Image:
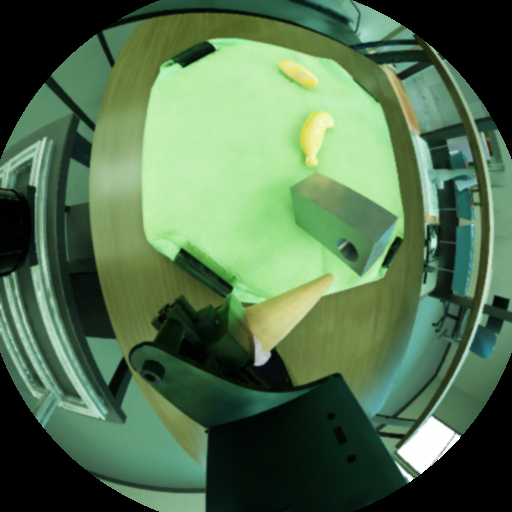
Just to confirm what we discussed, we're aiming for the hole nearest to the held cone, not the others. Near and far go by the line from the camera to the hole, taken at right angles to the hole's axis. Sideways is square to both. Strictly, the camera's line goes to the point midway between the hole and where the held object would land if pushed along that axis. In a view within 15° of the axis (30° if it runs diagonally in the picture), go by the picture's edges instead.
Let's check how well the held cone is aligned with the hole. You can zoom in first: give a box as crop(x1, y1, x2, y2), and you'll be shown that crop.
crop(250, 220, 410, 380)
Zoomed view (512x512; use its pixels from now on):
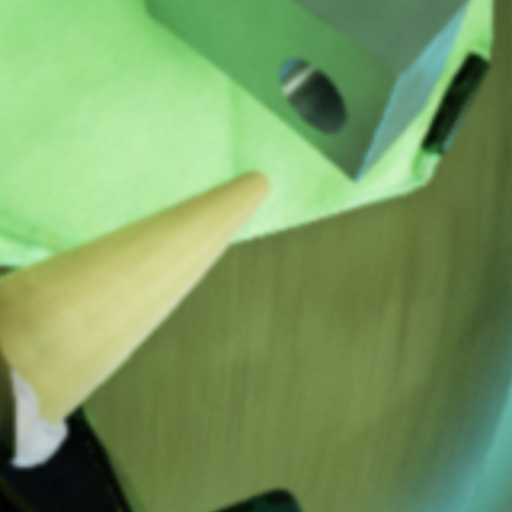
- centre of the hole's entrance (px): x=311, y=97
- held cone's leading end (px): x=266, y=177
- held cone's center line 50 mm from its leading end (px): x=43, y=335
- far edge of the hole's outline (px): x=296, y=112
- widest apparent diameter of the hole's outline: 91 px
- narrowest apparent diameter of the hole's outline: 46 px
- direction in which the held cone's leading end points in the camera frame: [0.83, -0.55, 0.04]
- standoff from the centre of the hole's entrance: 19.0 mm
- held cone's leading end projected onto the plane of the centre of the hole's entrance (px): x=329, y=118
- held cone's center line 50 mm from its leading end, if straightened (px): x=53, y=353

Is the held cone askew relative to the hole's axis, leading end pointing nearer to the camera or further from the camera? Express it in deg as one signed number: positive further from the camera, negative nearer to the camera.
-5

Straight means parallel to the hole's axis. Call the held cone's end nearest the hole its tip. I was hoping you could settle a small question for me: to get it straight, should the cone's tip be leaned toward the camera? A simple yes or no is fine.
No

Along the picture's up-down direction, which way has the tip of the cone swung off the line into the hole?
Downward

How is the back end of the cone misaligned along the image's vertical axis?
Tilted up
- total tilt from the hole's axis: 6°
